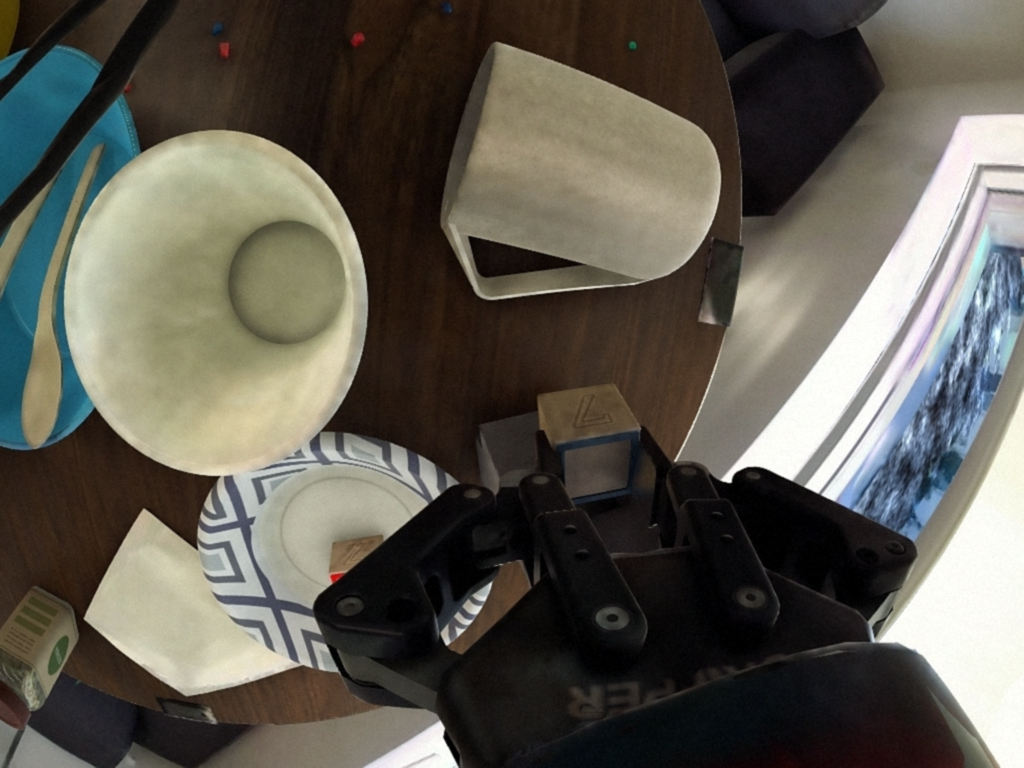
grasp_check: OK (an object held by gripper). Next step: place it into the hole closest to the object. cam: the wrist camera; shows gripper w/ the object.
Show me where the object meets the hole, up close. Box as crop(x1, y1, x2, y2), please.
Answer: crop(480, 360, 690, 570)
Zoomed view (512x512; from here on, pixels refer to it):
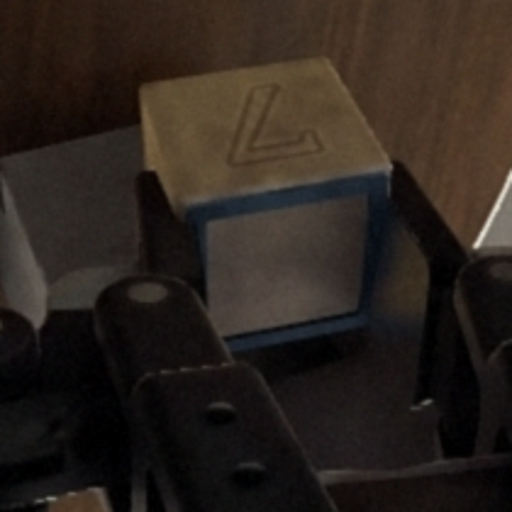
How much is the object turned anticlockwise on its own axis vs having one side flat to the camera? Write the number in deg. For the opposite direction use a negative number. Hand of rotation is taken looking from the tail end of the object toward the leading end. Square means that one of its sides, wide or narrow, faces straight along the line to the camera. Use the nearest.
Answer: 16
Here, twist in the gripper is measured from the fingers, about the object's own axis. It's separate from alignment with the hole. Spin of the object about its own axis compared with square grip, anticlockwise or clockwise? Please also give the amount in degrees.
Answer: 7 degrees anticlockwise
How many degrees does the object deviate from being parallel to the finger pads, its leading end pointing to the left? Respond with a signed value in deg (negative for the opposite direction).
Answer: -3
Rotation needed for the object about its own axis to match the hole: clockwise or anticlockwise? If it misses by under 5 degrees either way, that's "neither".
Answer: anticlockwise
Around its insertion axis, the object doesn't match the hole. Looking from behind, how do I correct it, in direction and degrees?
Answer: Counter-clockwise by 8°
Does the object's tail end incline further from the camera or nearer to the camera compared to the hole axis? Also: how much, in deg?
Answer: 1 degree further
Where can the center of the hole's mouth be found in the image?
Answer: (238, 309)
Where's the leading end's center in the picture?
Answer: (259, 279)
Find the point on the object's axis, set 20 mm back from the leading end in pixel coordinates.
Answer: (261, 179)
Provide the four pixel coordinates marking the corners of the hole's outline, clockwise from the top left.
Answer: (111, 270), (289, 222), (374, 348), (177, 410)
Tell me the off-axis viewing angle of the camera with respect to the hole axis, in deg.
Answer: 44
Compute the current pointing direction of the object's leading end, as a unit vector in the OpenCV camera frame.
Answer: [0.08, 0.85, 0.52]
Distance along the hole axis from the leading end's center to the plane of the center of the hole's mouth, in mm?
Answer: 7.1 mm
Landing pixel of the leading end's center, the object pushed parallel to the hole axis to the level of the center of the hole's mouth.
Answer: (258, 310)
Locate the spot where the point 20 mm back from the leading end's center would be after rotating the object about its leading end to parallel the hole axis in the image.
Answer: (261, 181)
